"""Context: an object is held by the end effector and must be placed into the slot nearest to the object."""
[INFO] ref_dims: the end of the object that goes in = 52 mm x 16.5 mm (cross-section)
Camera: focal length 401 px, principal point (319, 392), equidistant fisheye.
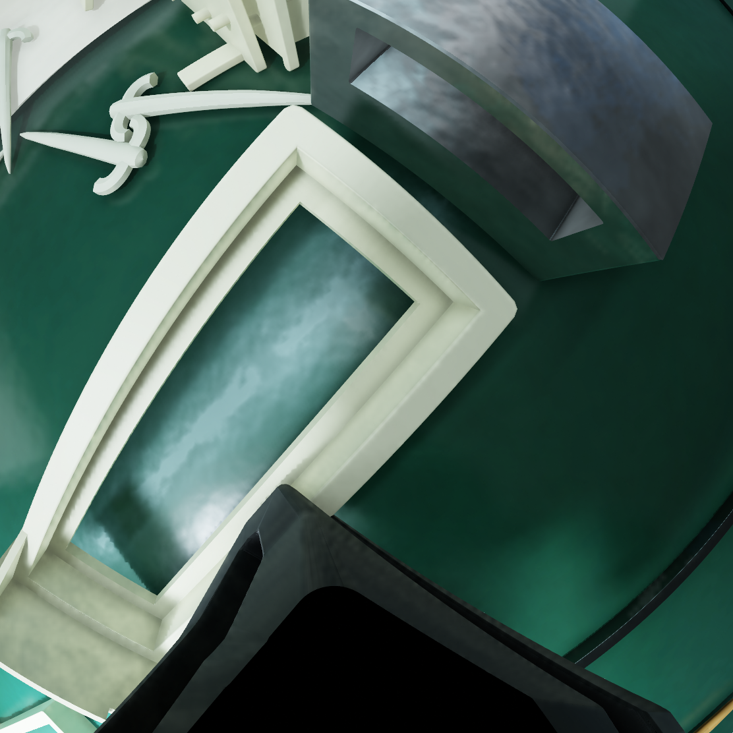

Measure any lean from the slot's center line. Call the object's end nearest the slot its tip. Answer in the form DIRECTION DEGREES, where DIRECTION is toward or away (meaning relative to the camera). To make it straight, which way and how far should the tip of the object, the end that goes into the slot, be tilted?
away 6

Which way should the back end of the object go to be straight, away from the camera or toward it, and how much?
Toward the camera, 6 degrees.

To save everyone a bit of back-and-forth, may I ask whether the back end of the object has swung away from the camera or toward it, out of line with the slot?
Away

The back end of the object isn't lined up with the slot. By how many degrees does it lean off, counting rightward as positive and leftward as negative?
-2°

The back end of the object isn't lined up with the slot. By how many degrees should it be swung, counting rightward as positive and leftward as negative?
+2°

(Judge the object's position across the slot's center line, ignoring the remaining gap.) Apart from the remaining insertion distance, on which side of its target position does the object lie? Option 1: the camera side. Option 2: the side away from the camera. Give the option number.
2

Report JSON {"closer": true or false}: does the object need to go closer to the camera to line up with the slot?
{"closer": true}

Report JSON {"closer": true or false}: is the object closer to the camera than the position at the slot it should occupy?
{"closer": false}

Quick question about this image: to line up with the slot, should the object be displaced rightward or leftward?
It should be displaced rightward.

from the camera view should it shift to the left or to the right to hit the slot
to the right

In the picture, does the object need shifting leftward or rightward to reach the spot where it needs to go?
It needs shifting rightward.
